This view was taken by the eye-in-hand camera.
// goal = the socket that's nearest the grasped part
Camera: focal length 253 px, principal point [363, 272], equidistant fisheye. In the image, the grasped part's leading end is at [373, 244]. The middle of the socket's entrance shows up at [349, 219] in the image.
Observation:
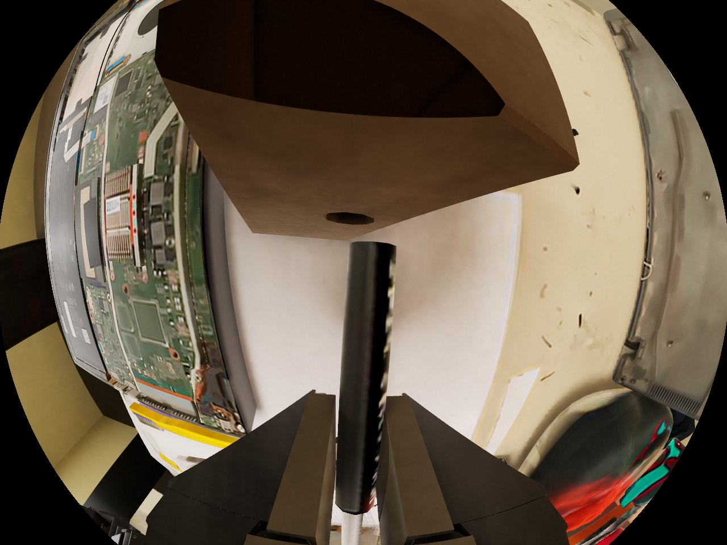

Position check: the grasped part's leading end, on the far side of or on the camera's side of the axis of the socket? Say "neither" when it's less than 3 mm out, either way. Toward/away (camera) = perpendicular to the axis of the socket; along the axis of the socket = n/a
neither

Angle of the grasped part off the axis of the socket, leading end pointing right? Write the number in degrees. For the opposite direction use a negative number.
0

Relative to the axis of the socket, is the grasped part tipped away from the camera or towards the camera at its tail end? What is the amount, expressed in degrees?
away, 1°

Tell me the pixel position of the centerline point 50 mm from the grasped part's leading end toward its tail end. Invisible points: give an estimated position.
[359, 455]

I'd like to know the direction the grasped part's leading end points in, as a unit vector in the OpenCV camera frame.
[0.06, -1.00, -0.02]

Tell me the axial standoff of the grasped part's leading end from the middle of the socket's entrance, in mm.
5 mm

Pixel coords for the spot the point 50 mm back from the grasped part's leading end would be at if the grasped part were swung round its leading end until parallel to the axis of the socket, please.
[358, 457]
